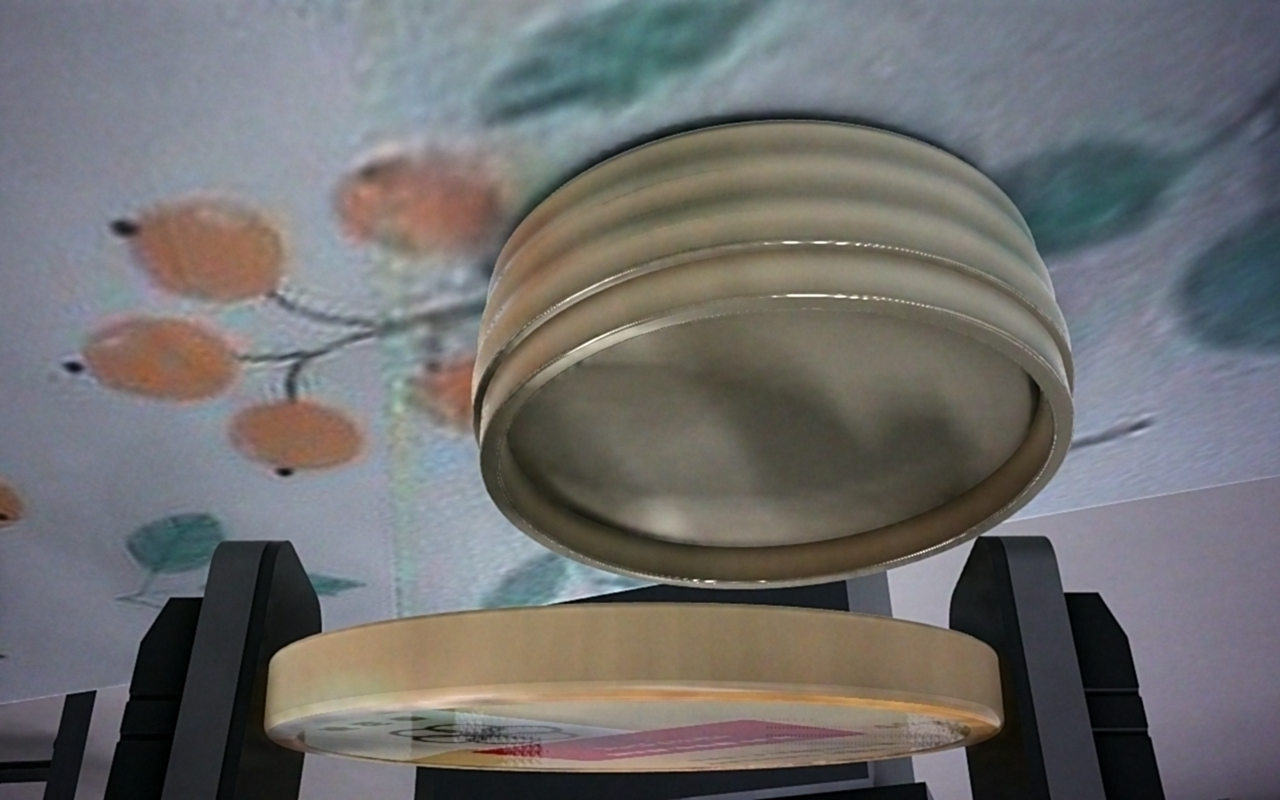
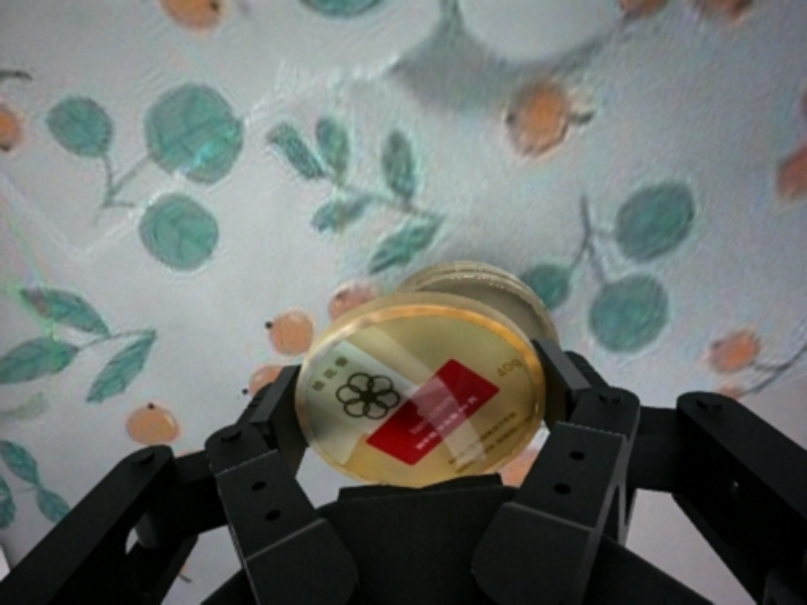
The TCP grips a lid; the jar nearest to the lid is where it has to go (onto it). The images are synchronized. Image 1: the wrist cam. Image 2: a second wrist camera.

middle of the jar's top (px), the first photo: (772, 470)
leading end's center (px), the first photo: (634, 672)
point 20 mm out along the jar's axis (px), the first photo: (786, 624)
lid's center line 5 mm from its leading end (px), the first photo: (634, 720)
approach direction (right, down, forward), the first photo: [-0.02, -0.85, 0.53]
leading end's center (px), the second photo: (420, 395)
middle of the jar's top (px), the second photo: (465, 368)
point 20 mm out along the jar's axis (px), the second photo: (474, 396)
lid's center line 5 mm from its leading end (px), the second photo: (421, 407)
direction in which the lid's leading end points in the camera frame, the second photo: [-0.02, -0.51, 0.86]
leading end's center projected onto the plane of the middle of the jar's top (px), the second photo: (416, 355)
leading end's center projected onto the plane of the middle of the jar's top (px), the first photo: (629, 443)
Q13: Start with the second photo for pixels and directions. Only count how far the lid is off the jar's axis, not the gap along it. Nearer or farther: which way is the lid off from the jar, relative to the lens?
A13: Nearer
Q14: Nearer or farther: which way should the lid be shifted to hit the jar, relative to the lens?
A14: Farther
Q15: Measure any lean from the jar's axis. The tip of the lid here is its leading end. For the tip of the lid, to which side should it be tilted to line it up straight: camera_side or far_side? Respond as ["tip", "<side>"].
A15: ["tip", "far_side"]
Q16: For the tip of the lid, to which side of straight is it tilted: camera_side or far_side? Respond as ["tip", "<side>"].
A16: ["tip", "camera_side"]
